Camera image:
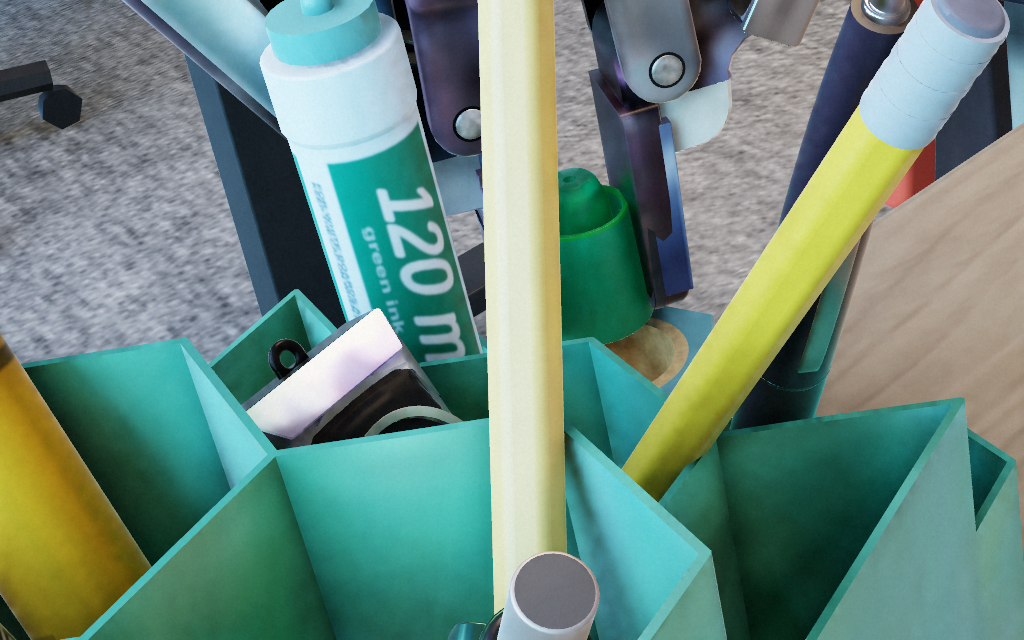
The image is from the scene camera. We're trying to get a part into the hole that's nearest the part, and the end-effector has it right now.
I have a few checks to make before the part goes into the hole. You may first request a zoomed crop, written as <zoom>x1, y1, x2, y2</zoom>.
<zoom>460, 140, 790, 470</zoom>
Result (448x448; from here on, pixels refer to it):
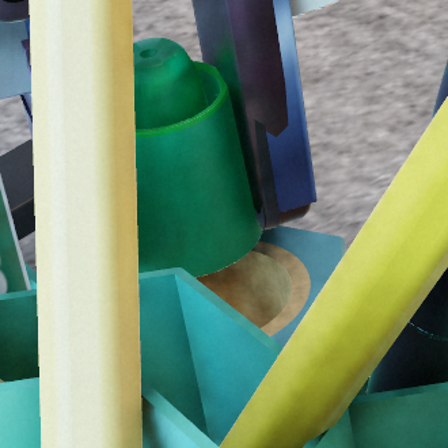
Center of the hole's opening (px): (205, 297)
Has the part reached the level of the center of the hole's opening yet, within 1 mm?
No
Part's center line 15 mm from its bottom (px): (166, 136)
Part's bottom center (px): (188, 237)
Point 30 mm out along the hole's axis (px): (162, 86)
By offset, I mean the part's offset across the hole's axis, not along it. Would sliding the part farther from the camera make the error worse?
Yes
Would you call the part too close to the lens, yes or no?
No
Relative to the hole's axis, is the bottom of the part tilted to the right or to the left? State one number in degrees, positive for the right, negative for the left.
0
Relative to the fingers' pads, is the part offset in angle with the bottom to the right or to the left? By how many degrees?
1° right
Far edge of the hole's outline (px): (196, 251)
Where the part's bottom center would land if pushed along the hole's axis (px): (192, 257)
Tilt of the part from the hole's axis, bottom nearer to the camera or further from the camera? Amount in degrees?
0°
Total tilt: 1°
